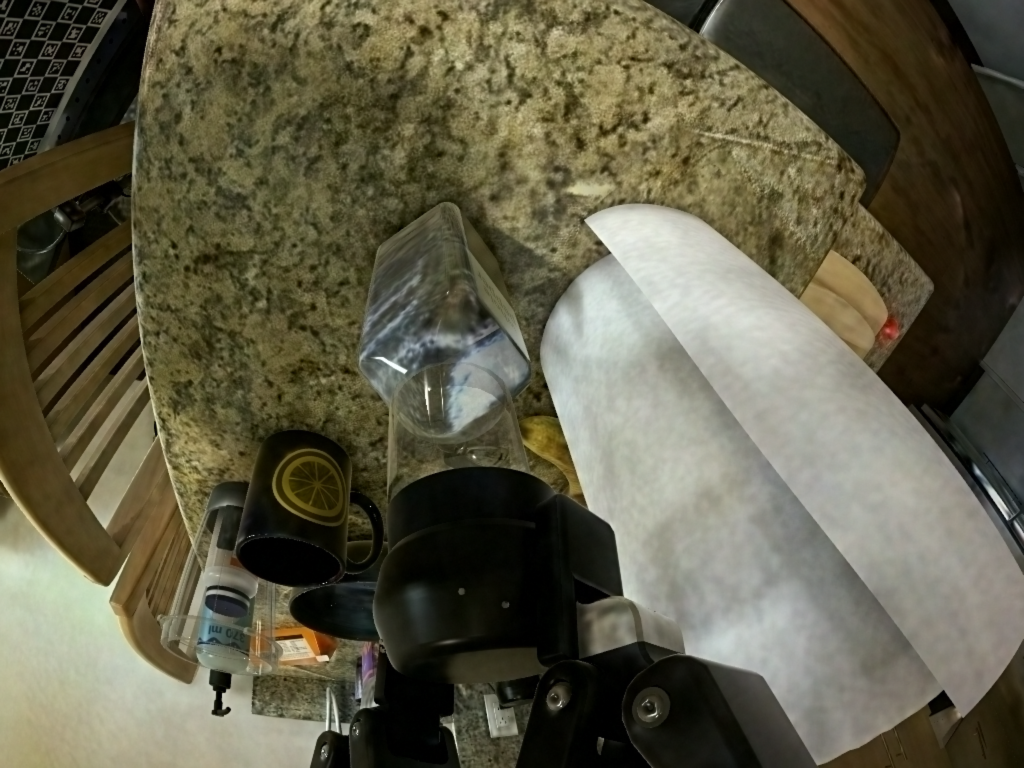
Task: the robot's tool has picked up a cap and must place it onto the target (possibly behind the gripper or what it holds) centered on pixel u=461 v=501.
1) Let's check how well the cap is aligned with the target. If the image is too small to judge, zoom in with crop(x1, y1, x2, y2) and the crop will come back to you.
crop(270, 360, 660, 750)
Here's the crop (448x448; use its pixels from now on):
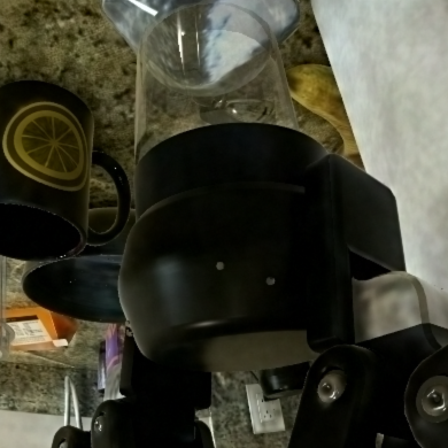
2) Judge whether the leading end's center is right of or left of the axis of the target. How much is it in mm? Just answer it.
right, 3.0 mm
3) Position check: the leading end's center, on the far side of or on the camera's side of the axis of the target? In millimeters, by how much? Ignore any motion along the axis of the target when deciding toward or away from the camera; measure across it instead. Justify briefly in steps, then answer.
Leading end at (233, 181), target at (219, 162)
Gap along the axis ≈ 10.8 mm
Pushed straight on, it lands at (228, 145)
Its miss has a component of 15.5 px towards the camera
Scale that way ≈ 2.26 px/mm
Offset = 15.5 / 2.26 = 6.9 mm
=> camera's side, 6.9 mm
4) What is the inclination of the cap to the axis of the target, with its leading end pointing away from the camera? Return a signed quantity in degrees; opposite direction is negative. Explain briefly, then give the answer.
If it were straight, the cap would be seen about 57° from end-on
It's seen about 59° from end-on
Its rear end leans 59 - 57 = 2° away from the camera, so its leading end points towards the camera
=> -2
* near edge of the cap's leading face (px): (227, 121)
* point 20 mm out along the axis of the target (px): (228, 229)
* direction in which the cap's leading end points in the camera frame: [-0.13, -0.68, 0.73]
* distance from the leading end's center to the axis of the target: 7.5 mm
